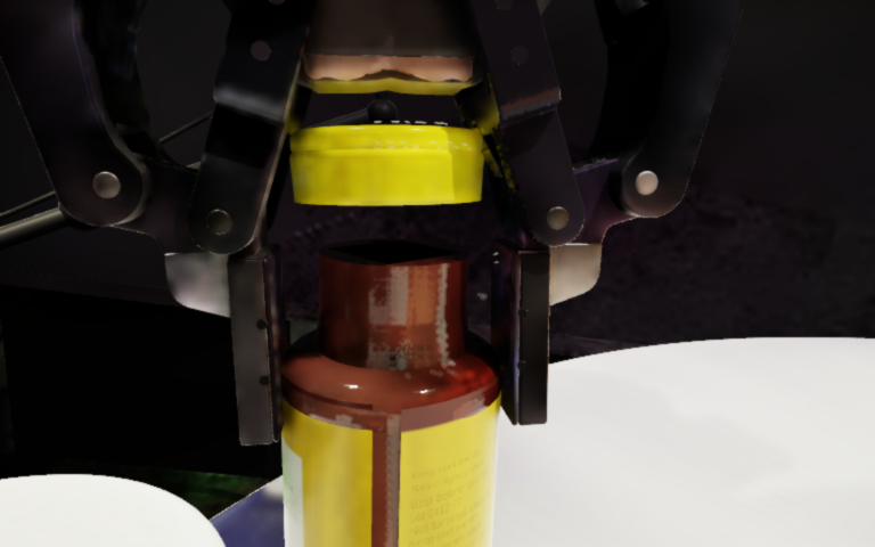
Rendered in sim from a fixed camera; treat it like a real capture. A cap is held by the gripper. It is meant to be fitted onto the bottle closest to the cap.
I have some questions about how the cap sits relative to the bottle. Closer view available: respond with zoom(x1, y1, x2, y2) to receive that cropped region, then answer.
zoom(250, 0, 560, 310)
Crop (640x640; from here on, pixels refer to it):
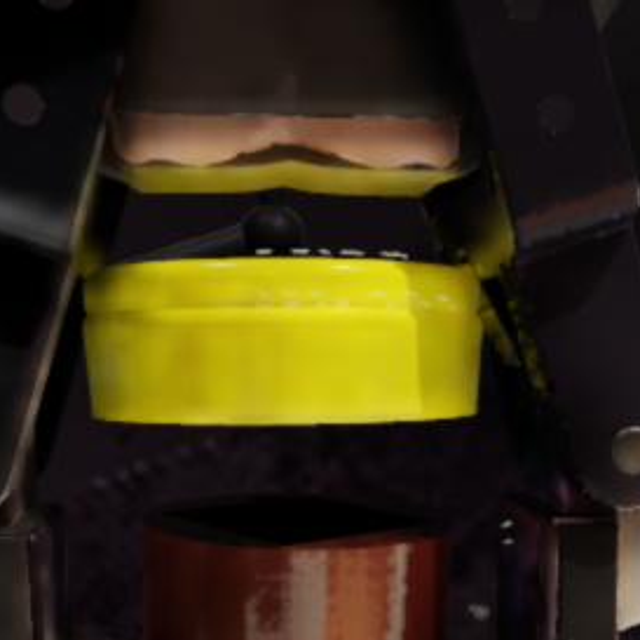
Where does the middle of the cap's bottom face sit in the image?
(287,413)
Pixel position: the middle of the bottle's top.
(298,517)
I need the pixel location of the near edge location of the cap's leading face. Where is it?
(285,424)
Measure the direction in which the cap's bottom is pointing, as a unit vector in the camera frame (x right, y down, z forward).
[0.01, 0.98, 0.18]
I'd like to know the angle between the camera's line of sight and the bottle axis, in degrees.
80 degrees
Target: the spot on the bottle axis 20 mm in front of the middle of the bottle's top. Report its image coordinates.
(301,323)
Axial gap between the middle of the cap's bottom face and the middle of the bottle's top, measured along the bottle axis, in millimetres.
11 mm
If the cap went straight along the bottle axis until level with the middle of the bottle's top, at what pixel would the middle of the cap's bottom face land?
(285,515)
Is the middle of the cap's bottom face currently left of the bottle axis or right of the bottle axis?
left
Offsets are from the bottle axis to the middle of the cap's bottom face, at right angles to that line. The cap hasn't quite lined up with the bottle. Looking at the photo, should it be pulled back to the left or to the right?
It should be pulled back to the right.
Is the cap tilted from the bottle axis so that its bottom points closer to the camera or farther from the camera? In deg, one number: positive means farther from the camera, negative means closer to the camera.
-2
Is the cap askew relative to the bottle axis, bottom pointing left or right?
right
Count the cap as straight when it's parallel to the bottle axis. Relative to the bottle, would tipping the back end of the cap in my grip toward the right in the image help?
Yes
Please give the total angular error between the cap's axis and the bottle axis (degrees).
3 degrees
